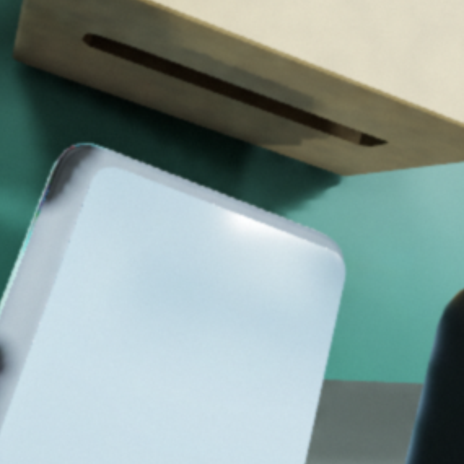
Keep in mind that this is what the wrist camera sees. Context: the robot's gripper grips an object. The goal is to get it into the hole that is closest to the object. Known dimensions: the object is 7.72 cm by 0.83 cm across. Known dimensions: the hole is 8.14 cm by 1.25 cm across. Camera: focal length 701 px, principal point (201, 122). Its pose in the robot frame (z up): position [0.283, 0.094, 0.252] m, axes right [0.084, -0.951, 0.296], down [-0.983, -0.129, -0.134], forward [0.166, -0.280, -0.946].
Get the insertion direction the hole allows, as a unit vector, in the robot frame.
[0.98, -0.20, 0.00]
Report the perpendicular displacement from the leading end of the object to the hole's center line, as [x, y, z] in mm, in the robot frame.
[0.3, 1.4, 3.9]
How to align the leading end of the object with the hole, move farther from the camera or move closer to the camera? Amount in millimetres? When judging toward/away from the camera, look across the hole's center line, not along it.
closer, 4.1 mm
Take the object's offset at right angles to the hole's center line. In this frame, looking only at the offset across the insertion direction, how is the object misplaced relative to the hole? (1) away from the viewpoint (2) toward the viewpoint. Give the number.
1
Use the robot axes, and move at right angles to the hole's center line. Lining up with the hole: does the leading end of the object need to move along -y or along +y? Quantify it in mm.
+y, 1.4 mm
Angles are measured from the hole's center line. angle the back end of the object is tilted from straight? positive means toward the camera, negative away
+8°
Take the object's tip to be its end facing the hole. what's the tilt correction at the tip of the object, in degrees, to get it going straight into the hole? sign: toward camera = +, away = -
+8°
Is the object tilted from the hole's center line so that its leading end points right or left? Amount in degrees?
right, 1°
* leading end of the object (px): (212, 192)
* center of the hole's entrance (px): (239, 94)
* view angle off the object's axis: 75°
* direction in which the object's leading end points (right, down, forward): [0.28, -0.89, 0.35]
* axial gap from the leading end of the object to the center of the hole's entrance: 25.0 mm
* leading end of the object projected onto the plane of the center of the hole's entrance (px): (238, 98)
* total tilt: 8°
